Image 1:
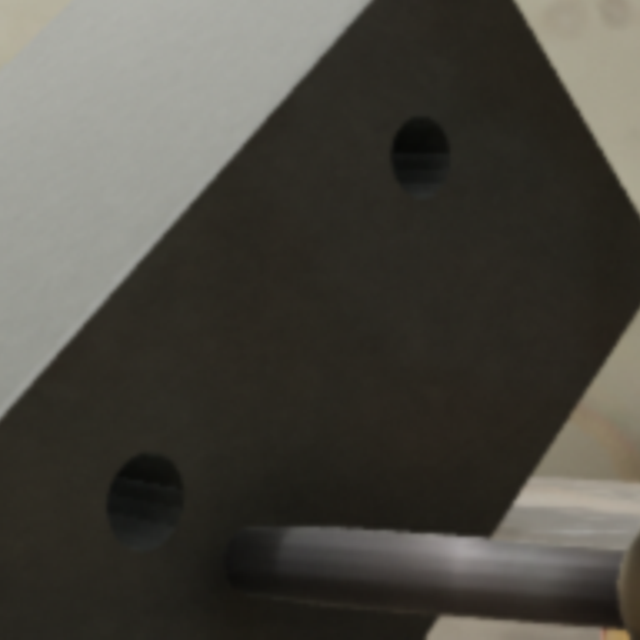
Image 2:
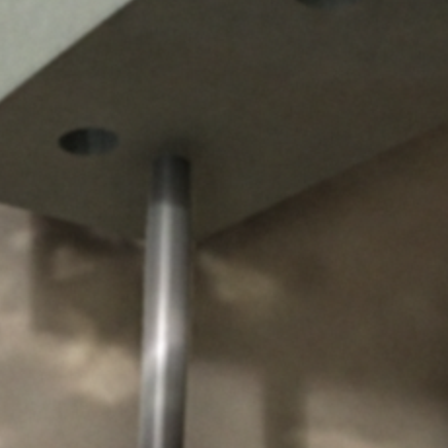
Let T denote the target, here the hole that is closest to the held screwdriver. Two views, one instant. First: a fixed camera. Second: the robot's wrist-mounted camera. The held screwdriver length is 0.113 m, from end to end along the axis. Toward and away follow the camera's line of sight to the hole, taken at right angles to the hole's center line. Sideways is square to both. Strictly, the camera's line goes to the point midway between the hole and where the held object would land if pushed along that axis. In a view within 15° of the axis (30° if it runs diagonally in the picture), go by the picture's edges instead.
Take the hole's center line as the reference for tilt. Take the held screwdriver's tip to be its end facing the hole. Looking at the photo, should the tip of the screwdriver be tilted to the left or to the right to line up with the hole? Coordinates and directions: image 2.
To the left.
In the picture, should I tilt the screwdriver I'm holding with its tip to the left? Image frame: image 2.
Yes
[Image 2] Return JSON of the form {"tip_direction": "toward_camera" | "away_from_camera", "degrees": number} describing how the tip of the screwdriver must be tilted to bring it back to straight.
{"tip_direction": "toward_camera", "degrees": 6}
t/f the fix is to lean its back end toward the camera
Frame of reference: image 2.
false
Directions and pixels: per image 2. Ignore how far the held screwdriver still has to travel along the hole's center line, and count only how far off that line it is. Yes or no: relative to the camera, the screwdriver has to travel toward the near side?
Yes
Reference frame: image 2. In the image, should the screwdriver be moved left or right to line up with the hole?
Left
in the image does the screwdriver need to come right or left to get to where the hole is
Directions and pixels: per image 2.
left
